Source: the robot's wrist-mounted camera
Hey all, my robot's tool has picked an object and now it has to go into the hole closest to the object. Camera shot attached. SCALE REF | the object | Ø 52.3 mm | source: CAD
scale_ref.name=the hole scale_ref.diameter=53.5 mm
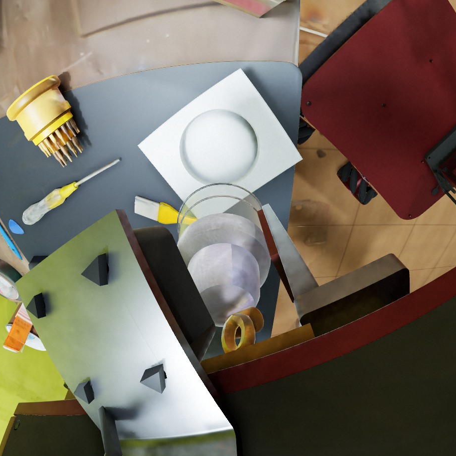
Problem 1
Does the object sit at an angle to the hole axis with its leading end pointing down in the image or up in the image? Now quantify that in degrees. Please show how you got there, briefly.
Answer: Leading end at (221, 225)
50 mm back along its center line: (223, 279)
If it were straight, that would be at (220, 270)
The difference has a component of 9.1 px down in the image
At about 2.01 px/mm, that's 9.1 / 2.01 = 4.5 mm
Its back end leans asin(4.5 / 50) = 5° that way, so its leading end points up in the image
Answer: 5° up
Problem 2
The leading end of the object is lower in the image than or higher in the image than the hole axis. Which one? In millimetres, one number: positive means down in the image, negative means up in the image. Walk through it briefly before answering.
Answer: Leading end at (221, 225), hole at (219, 148)
Gap along the axis ≈ 33.8 mm
Pushed straight in, it lands at (222, 207)
Its miss has a component of 59.0 px down in the image
Scale that way ≈ 1.43 px/mm
Offset = 59.0 / 1.43 = 41.3 mm
Answer: 41.3
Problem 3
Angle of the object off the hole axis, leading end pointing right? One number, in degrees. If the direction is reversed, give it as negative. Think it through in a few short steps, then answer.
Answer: Leading end at (221, 225)
50 mm back along its center line: (223, 279)
If it were straight, that would be at (220, 270)
The difference has a component of 2.6 px right
At about 2.4 px/mm, that's 2.6 / 2.4 = 1.1 mm
Its back end leans asin(1.1 / 50) = 1° that way, so its leading end points left
Answer: -1
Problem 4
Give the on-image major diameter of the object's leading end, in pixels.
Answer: 89
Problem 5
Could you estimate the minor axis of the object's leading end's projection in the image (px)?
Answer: 79
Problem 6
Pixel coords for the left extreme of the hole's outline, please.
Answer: (179, 150)
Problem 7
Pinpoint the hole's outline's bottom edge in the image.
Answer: (220, 187)
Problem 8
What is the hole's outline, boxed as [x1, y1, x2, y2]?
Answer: [179, 108, 259, 187]
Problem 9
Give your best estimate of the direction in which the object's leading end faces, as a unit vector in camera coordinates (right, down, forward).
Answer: [-0.08, -0.53, 0.85]
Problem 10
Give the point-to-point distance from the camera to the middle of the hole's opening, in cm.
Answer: 17.6 cm
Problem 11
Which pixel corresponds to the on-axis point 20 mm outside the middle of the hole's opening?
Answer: (218, 151)
